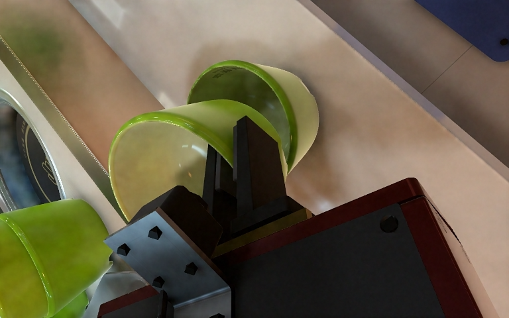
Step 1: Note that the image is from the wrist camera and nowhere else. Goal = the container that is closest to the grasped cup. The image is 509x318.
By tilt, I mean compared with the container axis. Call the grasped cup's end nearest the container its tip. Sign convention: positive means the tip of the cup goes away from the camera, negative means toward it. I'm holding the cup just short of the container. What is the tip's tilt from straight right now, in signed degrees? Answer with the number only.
4.8
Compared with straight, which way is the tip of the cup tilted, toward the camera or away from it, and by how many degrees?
Away from the camera, 4.8°
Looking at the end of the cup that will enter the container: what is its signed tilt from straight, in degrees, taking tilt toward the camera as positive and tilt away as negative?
-4.8°
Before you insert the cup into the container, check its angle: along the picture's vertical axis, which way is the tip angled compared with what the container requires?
Up
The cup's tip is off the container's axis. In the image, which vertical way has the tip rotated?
Up
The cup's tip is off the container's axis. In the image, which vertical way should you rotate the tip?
Down
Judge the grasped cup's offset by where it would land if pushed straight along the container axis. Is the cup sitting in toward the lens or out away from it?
in
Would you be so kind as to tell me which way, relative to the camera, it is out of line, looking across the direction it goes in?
Toward the camera
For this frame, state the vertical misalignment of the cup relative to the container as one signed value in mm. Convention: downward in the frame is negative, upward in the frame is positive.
-17.5 mm
